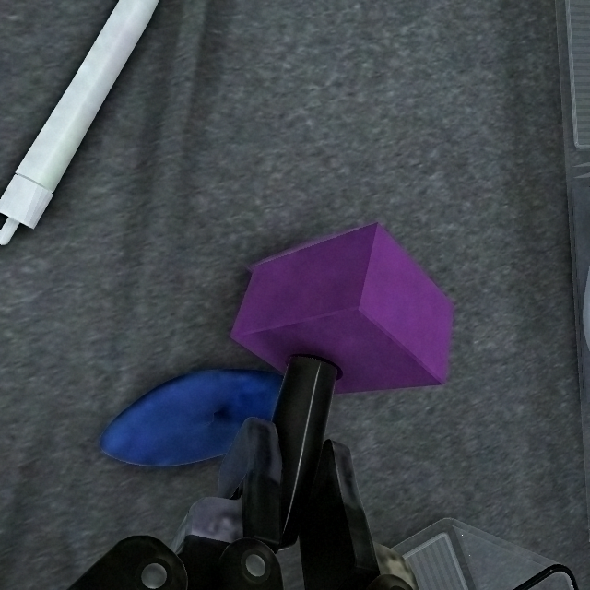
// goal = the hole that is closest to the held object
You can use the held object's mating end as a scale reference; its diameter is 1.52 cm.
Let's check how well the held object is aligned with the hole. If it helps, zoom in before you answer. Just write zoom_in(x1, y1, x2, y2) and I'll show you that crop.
zoom_in(200, 300, 420, 520)
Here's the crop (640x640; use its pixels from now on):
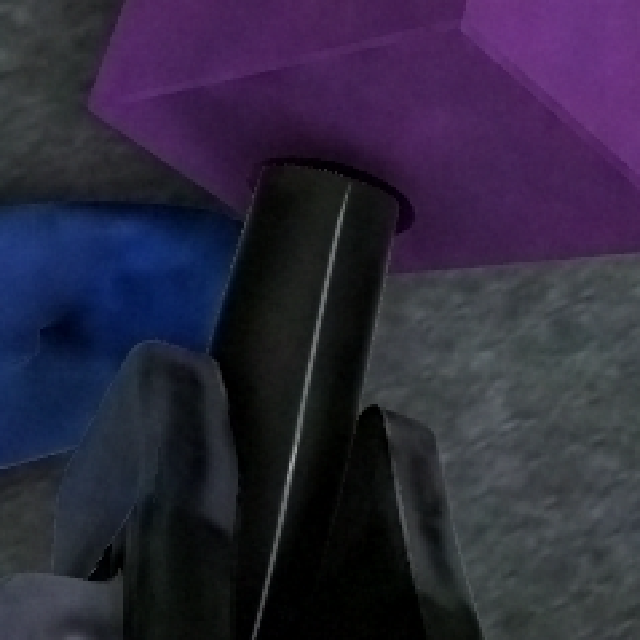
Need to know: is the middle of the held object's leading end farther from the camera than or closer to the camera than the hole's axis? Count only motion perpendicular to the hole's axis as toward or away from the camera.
closer
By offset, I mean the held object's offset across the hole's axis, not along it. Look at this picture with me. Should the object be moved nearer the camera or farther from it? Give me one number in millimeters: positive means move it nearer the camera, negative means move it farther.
-6.5 mm
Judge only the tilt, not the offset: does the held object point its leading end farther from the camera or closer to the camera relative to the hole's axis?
closer
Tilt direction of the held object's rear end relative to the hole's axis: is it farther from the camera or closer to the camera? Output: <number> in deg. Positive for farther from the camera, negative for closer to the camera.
12.6
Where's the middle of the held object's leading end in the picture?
x=330, y=186
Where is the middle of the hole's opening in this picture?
x=330, y=198
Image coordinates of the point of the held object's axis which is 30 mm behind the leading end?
x=252, y=494
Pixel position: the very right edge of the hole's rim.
x=414, y=221
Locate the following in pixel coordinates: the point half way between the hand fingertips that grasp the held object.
x=253, y=459
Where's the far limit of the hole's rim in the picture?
x=321, y=231
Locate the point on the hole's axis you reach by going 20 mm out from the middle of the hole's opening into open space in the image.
x=282, y=383
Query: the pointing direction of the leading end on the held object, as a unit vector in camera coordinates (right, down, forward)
[0.25, -0.91, 0.31]
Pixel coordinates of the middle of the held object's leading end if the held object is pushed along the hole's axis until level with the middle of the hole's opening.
x=334, y=173
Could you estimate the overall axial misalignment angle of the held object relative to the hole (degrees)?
12.6°
